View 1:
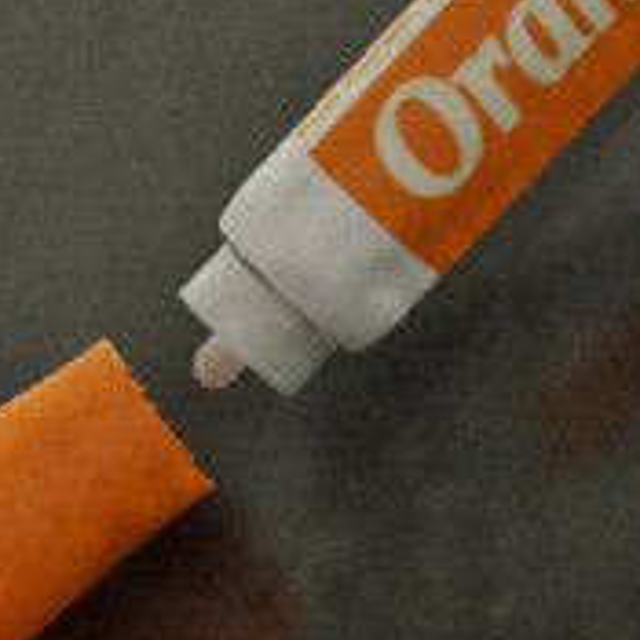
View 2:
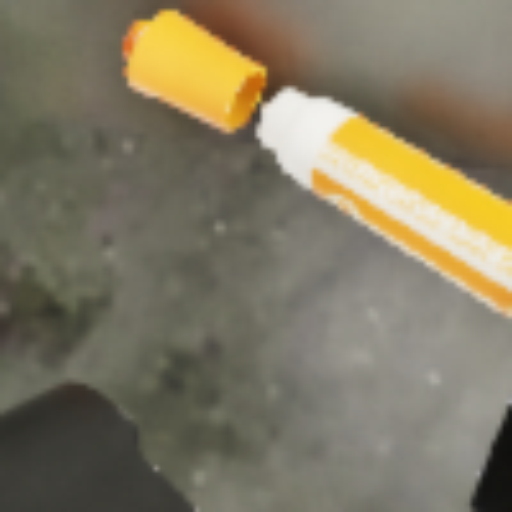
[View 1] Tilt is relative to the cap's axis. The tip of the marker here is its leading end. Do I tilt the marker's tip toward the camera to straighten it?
Yes.
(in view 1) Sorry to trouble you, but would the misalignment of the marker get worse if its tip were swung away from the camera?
Yes
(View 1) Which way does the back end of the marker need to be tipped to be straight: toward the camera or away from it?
The back end needs to be tipped away from the camera.
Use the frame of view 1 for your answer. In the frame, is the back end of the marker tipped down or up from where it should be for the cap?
up
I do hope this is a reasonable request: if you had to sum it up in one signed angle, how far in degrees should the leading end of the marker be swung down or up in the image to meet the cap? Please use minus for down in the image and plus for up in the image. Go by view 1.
+11°
